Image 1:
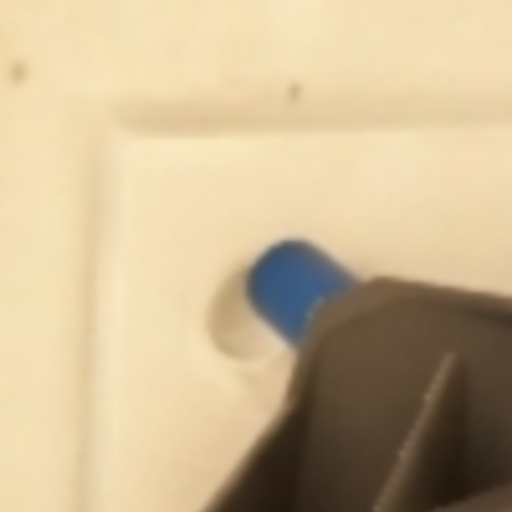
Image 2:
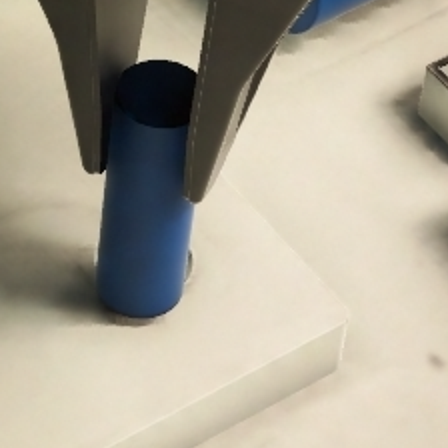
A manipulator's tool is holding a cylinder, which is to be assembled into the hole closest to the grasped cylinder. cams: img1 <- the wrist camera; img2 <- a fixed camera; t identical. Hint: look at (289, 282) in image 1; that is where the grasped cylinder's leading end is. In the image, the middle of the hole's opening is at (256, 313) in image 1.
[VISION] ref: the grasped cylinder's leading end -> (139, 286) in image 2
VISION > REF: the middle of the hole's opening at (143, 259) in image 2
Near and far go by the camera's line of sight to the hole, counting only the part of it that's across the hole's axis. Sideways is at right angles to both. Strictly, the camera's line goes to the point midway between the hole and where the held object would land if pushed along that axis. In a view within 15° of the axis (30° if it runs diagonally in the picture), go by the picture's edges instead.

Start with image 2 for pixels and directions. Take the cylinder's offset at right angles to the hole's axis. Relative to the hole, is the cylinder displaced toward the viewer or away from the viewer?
Toward the viewer

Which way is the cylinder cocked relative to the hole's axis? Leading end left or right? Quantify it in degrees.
left, 1 deg

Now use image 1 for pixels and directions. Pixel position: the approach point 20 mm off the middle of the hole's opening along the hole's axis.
(304, 358)

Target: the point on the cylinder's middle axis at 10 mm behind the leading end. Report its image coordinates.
(312, 302)

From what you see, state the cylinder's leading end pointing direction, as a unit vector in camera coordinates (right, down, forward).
[-0.39, -0.23, 0.89]

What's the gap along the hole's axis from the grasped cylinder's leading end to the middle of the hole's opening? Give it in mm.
1.6 mm

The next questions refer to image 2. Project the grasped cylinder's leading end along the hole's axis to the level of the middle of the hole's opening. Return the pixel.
(138, 292)

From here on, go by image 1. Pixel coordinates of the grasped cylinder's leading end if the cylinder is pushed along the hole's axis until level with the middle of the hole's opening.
(285, 279)
